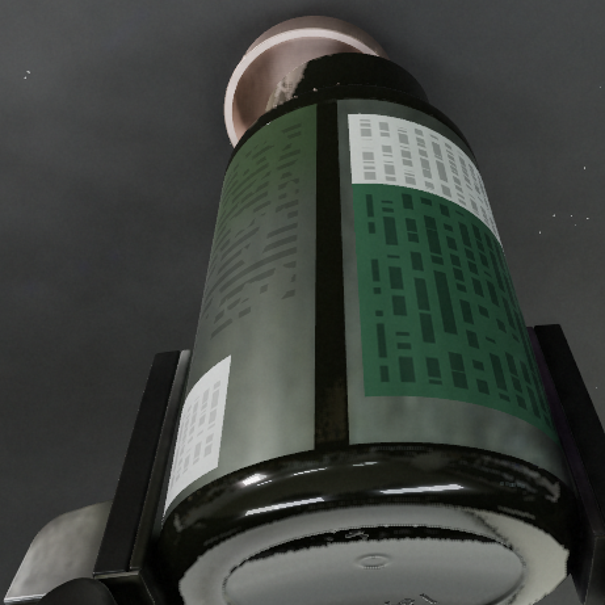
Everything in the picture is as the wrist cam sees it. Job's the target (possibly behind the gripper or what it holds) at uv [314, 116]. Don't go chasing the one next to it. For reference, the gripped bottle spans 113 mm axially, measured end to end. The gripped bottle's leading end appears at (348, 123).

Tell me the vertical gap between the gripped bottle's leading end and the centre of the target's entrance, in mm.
6.7 mm
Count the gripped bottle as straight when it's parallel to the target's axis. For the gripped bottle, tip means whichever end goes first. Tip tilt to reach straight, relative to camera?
14° away from the camera.
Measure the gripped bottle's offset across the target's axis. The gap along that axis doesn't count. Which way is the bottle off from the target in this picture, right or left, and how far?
Right, 10.0 mm
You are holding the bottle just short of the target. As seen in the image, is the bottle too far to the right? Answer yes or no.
Yes
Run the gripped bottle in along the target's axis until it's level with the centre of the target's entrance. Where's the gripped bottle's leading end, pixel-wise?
(348, 114)
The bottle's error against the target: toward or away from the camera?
Toward
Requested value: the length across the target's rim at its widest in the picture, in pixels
165 px
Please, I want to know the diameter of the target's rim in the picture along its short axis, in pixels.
150 px
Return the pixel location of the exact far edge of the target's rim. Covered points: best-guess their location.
(310, 189)
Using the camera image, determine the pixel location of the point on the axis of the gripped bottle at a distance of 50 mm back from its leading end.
(356, 257)
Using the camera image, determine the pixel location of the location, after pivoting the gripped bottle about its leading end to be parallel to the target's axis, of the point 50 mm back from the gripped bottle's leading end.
(348, 212)
